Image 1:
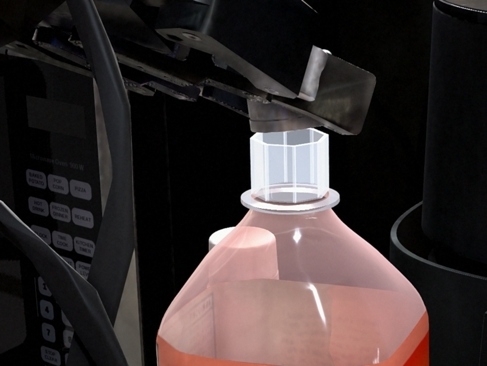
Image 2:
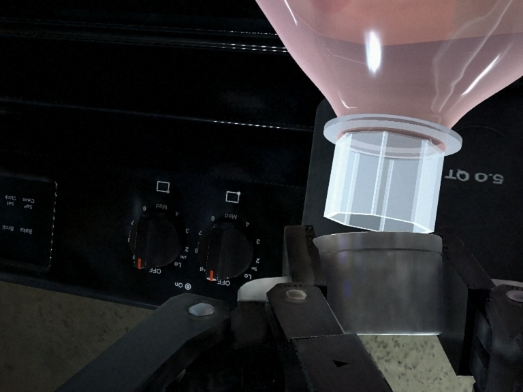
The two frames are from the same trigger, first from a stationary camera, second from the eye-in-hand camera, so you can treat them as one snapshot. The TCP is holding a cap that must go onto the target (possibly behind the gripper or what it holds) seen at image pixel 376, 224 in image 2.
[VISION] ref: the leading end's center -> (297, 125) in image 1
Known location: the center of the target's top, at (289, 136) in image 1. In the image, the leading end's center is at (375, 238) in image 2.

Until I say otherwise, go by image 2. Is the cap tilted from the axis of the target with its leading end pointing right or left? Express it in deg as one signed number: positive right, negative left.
-10
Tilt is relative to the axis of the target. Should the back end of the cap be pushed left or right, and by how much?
Left, 10°
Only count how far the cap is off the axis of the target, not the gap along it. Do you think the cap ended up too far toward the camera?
No
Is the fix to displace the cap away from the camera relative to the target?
No
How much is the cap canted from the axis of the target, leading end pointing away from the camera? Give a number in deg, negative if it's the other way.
1
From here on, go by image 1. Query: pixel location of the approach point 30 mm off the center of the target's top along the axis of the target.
(287, 48)
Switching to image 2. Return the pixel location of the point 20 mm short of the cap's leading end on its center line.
(378, 320)
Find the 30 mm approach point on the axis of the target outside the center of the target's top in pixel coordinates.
(358, 348)
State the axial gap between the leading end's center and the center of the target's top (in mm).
3.0 mm
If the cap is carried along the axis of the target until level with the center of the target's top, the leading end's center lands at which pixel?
(376, 227)
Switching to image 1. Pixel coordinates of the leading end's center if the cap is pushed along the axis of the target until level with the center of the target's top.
(297, 133)
